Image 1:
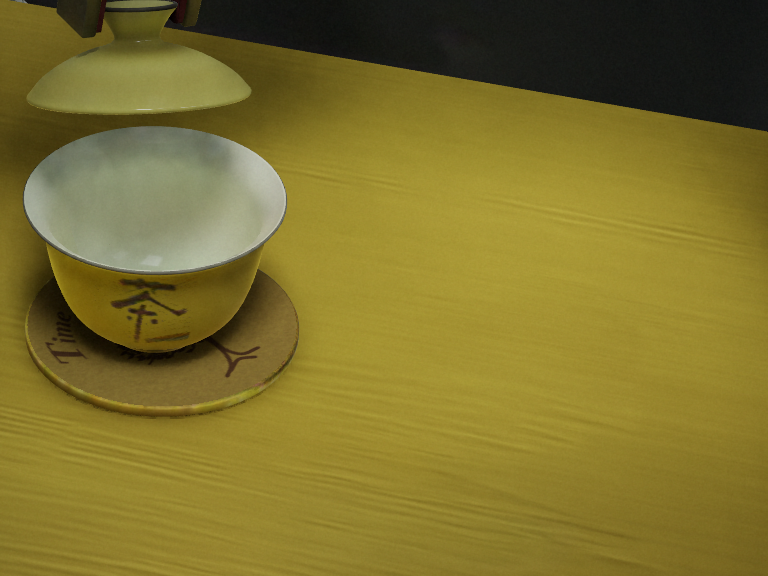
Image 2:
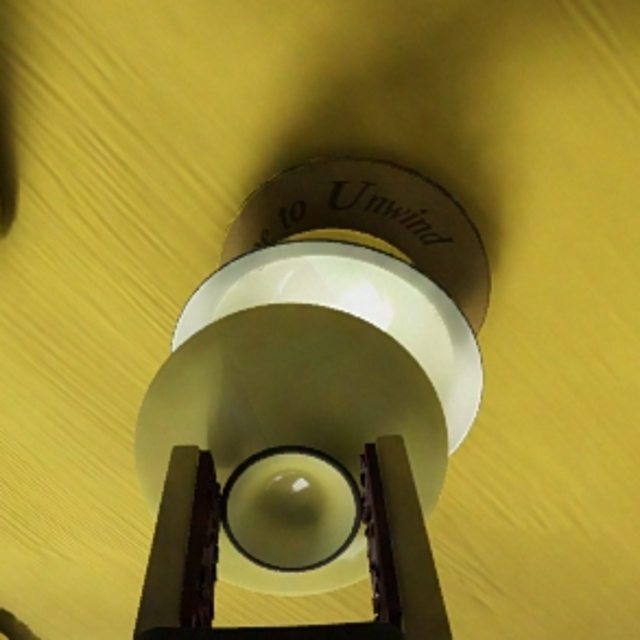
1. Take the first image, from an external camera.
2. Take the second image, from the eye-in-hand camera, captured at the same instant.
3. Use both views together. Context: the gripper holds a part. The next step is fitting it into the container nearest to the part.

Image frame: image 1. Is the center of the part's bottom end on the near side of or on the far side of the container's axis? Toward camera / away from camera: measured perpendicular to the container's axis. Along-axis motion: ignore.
far side
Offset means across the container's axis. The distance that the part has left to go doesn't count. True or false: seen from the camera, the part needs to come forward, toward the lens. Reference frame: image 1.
True
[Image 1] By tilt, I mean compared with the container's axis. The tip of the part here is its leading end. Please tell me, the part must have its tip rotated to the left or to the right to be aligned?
To the left.
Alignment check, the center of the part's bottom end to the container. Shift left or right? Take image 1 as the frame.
right
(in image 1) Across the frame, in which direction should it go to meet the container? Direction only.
right
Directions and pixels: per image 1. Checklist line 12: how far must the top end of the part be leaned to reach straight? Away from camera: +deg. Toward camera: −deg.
-23°
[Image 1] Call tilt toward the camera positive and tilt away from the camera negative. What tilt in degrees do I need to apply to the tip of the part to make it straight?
-23°
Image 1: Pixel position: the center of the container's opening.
(155, 196)
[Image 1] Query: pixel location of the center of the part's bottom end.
(139, 97)
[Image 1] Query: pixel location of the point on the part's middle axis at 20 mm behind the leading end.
(137, 37)
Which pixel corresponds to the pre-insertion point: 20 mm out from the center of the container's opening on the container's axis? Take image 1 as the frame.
(156, 147)
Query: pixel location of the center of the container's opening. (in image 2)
(323, 385)
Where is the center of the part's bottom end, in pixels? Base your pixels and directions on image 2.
(291, 458)
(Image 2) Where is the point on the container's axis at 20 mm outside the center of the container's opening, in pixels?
(315, 430)
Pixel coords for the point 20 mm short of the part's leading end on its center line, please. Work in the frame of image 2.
(291, 491)
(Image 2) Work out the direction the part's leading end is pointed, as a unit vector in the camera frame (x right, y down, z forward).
[-0.01, -0.07, 1.00]
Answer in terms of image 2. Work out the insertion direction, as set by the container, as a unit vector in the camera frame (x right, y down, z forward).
[0.14, -0.43, 0.89]
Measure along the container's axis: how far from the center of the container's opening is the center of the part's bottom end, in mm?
38 mm
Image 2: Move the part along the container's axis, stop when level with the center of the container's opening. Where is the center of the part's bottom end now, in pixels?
(311, 369)
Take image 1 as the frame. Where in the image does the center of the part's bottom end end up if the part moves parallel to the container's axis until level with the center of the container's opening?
(139, 191)
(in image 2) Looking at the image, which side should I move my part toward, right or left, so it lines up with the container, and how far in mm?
Right, 4 mm
